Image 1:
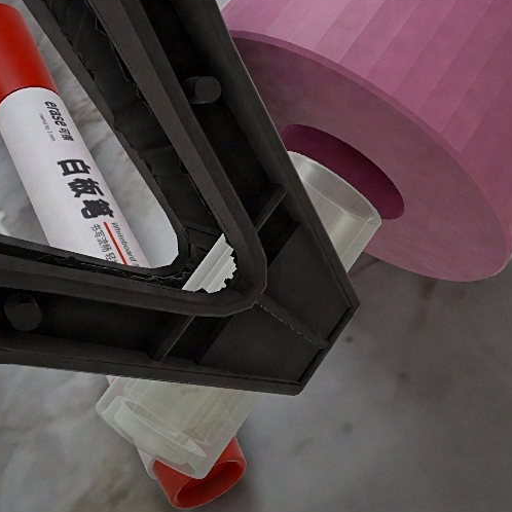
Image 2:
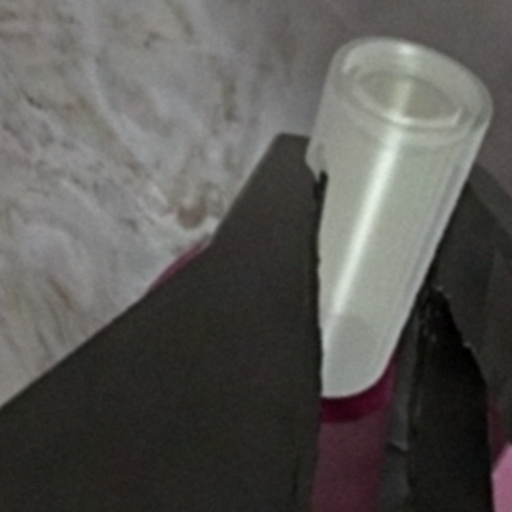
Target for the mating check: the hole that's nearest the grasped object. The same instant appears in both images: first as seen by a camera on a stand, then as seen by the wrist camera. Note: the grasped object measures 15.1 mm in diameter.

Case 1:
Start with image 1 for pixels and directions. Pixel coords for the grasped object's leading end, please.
(332,188)
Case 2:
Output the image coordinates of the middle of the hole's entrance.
(340,174)
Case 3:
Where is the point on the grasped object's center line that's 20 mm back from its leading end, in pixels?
(235,321)
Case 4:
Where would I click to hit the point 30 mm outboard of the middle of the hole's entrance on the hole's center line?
(199,378)
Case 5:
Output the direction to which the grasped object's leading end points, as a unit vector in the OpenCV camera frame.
[0.55, -0.80, 0.25]
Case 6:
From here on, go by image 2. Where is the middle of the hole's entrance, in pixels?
(325,355)
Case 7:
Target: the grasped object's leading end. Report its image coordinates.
(323,343)
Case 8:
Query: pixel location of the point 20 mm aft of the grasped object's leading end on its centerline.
(366,217)
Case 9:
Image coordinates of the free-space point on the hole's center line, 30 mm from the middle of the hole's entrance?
(353,159)
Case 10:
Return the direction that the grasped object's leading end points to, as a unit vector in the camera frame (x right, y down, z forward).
[-0.15, 0.69, 0.71]
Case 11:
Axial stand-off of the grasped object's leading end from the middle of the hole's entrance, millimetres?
2.3 mm
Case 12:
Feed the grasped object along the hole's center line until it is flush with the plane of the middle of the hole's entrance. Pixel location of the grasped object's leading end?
(322,355)
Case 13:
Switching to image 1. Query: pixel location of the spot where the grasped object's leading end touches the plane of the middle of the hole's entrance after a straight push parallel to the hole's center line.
(342,174)
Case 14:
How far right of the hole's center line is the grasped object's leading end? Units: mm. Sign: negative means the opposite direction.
0.2
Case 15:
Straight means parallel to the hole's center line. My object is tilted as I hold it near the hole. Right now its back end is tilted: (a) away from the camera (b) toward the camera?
a
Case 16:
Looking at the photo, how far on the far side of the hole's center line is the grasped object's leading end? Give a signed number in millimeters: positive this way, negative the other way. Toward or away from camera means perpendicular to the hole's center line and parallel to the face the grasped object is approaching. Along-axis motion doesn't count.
-0.3
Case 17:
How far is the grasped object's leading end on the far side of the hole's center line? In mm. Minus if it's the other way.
-0.3
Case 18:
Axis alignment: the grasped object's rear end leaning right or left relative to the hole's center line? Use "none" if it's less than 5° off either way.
none
